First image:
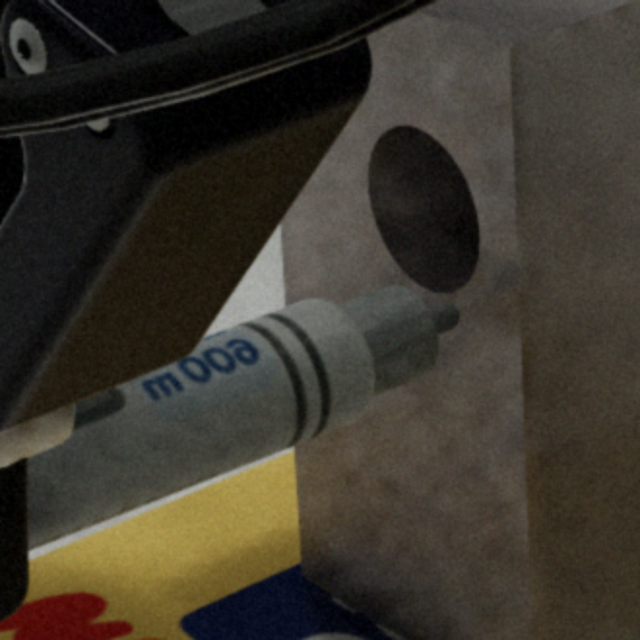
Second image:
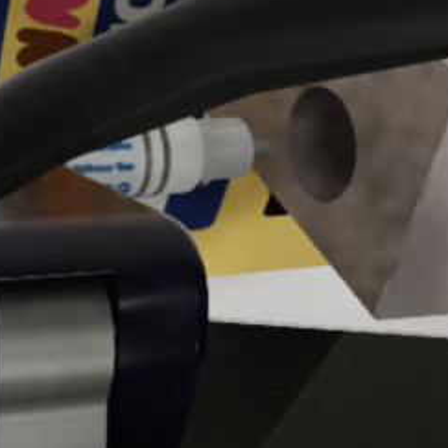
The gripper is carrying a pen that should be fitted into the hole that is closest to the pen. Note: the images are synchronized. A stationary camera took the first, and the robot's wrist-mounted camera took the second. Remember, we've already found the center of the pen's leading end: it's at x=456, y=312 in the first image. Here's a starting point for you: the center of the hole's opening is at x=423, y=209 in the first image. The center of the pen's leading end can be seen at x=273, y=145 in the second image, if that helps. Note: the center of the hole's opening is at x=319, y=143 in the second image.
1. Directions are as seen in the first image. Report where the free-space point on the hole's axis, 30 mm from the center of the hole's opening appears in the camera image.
x=226, y=283
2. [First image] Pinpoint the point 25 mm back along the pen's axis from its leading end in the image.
x=296, y=373
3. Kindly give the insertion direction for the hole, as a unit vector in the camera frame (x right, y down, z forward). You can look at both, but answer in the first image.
[0.77, -0.31, 0.56]
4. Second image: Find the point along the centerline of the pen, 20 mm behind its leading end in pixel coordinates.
x=181, y=150
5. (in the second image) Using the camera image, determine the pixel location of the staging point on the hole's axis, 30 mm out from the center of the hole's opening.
x=172, y=147
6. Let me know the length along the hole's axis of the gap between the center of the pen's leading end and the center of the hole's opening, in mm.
1.6
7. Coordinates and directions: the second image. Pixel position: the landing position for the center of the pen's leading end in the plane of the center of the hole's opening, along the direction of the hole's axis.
x=280, y=145
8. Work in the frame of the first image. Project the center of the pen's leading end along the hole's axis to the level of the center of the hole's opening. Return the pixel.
x=466, y=308
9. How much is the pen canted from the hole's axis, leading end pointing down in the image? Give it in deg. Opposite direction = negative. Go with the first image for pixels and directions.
0
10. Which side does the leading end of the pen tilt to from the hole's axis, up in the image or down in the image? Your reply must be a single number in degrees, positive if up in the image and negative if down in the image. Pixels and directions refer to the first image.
0
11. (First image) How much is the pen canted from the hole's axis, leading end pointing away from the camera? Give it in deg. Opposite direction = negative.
+2
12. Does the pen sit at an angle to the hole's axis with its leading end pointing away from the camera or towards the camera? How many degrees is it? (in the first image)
2° away
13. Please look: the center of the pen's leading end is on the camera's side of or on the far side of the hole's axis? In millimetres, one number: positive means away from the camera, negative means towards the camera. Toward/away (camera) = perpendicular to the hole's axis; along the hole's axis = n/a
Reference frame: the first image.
-1.1
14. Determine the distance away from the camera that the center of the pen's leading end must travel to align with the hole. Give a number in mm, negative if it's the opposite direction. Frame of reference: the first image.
+1.1
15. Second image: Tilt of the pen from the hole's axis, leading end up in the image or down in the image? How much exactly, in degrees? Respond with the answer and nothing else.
2° up
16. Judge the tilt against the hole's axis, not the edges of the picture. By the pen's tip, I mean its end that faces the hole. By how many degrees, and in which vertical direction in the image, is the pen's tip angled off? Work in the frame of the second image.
2° up
